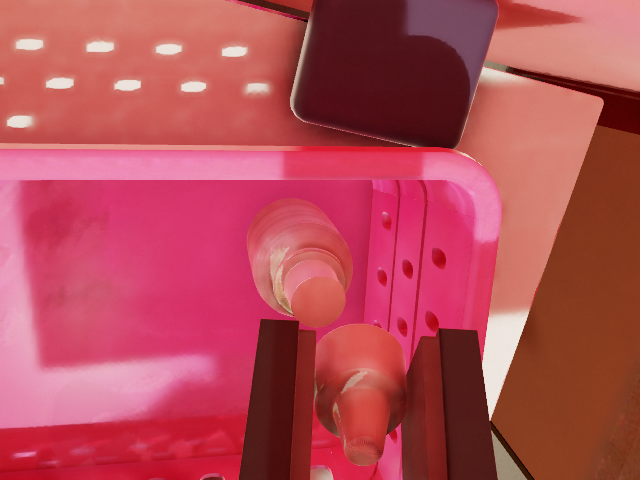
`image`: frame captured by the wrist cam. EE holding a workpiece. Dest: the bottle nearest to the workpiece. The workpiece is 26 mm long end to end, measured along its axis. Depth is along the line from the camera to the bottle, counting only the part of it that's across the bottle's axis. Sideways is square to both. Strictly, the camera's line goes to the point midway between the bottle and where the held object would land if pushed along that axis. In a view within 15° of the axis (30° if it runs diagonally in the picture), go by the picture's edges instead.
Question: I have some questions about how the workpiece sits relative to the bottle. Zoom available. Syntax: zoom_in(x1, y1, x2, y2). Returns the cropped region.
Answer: zoom_in(200, 170, 510, 480)
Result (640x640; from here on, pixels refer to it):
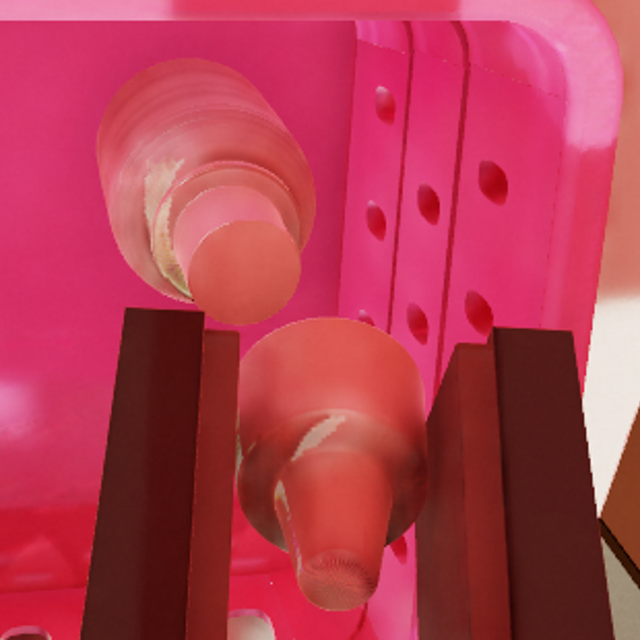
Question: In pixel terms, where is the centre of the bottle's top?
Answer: (244, 273)
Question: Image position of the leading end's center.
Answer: (326, 395)
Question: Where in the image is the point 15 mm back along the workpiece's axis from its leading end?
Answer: (332, 498)
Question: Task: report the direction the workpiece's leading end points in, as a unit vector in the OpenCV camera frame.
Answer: [0.01, -0.45, 0.89]
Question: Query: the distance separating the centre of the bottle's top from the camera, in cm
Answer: 16.0 cm
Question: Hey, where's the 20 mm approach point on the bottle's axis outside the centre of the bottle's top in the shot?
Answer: (282, 355)
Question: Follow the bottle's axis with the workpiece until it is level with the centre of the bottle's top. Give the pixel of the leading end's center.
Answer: (278, 298)
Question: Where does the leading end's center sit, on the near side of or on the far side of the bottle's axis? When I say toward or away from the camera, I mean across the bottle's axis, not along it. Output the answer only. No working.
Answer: Far side
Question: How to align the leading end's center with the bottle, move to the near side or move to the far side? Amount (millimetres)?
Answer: 5 mm to the near side
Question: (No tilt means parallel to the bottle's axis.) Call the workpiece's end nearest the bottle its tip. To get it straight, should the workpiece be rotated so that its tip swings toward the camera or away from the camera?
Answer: Away from the camera
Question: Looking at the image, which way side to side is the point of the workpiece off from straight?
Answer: Right
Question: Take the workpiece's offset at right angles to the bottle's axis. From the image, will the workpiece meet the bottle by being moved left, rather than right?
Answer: Yes
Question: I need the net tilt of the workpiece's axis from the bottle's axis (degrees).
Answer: 13.8
